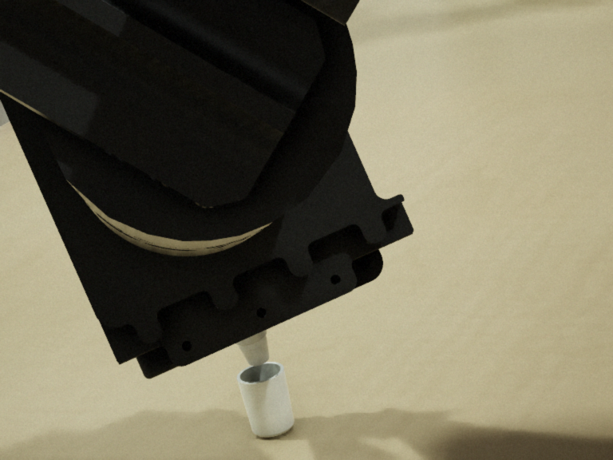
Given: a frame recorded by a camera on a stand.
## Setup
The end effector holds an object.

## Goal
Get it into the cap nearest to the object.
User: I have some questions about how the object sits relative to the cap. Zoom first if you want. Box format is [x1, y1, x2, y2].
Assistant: [220, 300, 320, 400]
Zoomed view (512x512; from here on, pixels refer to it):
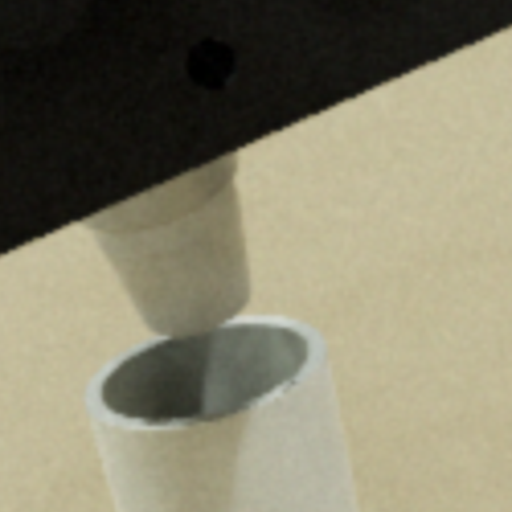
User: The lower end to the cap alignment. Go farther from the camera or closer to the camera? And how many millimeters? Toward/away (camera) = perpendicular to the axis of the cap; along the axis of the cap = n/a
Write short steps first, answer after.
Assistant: Lower end at (201, 314), cap at (204, 371)
Gap along the axis ≈ 3.0 mm
Pushed straight in, it lands at (212, 359)
Its miss has a component of 9.7 px farther from the camera
Scale that way ≈ 6.49 px/mm
Offset = 9.7 / 6.49 = 1.5 mm
Final answer: 1.5 mm closer
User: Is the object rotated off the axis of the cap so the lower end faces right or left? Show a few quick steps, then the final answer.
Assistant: Lower end at (201, 314)
10 mm back along its center line: (152, 173)
If it were straight, that would be at (166, 165)
The difference has a component of 15.2 px left
At about 16.63 px/mm, that's 15.2 / 16.63 = 0.9 mm
Its tail end leans asin(0.9 / 10) = 5° that way, so its lower end points right
Final answer: right
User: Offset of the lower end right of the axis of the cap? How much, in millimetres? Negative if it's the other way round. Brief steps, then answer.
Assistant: Lower end at (201, 314), cap at (204, 371)
Gap along the axis ≈ 3.0 mm
Pushed straight in, it lands at (212, 359)
Its miss has a component of 9.6 px right
Scale that way ≈ 16.5 px/mm
Offset = 9.6 / 16.5 = 0.6 mm
Final answer: +0.6
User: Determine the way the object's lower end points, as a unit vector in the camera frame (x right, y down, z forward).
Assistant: [0.28, 0.89, 0.37]
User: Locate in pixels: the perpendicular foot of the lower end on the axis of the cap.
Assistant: (194, 326)
